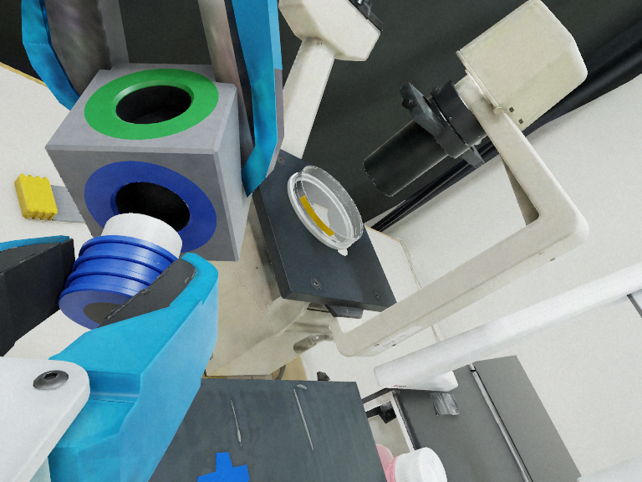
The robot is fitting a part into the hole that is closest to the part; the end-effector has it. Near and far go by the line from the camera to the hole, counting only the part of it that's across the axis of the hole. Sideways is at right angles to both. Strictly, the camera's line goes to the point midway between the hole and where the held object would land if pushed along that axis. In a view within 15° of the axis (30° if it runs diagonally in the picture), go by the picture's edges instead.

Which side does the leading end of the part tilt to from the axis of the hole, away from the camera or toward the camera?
Toward

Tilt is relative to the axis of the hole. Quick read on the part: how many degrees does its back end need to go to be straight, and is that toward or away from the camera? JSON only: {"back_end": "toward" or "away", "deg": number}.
{"back_end": "toward", "deg": 6}

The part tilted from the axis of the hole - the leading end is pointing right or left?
Left

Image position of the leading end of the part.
[145, 235]

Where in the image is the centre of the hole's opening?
[151, 211]

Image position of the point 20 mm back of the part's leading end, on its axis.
[131, 274]

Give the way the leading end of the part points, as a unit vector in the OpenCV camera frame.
[0.06, -0.81, 0.58]

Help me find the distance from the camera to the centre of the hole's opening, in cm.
22.3 cm

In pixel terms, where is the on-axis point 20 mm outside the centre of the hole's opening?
[138, 245]

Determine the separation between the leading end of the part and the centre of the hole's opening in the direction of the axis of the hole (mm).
13.9 mm

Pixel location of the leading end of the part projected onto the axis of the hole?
[142, 234]

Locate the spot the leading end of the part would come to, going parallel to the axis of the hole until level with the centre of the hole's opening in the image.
[153, 212]
